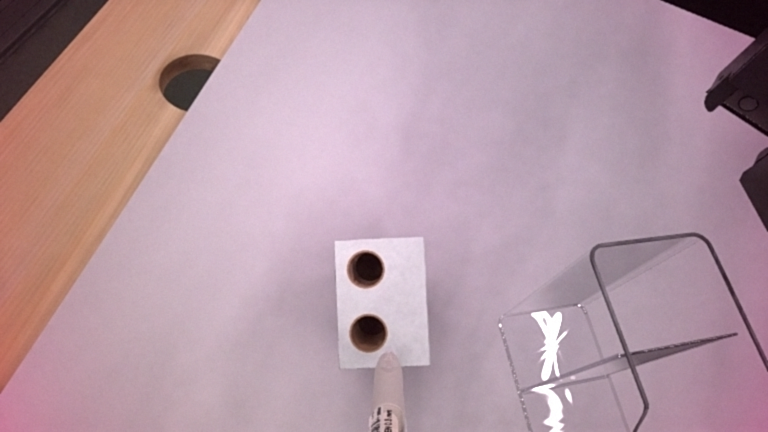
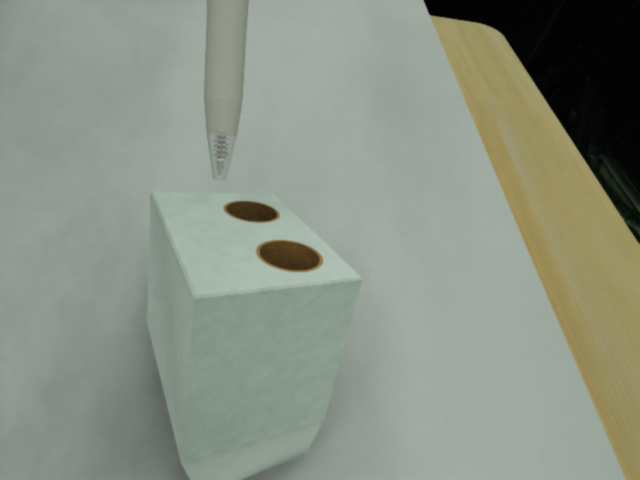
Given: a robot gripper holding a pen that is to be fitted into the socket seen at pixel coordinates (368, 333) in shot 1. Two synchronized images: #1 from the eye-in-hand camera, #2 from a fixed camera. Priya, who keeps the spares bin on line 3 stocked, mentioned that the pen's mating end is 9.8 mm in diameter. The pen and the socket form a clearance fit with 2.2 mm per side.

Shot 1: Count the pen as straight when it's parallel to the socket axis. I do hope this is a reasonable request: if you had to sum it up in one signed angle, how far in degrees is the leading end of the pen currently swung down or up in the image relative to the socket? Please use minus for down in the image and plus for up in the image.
+10°
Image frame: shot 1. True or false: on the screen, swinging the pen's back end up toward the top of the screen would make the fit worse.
False
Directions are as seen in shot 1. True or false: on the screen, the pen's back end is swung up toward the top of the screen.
False
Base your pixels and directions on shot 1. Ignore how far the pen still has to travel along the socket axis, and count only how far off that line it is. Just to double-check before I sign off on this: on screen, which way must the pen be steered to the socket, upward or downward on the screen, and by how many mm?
Upward, 5.7 mm
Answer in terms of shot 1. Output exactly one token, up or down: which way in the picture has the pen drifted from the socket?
down
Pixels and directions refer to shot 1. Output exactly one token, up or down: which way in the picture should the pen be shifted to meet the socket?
up
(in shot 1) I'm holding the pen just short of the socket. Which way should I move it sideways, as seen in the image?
Left.
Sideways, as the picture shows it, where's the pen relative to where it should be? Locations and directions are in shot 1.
Too far right
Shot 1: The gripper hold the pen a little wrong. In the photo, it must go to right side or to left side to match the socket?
Left side
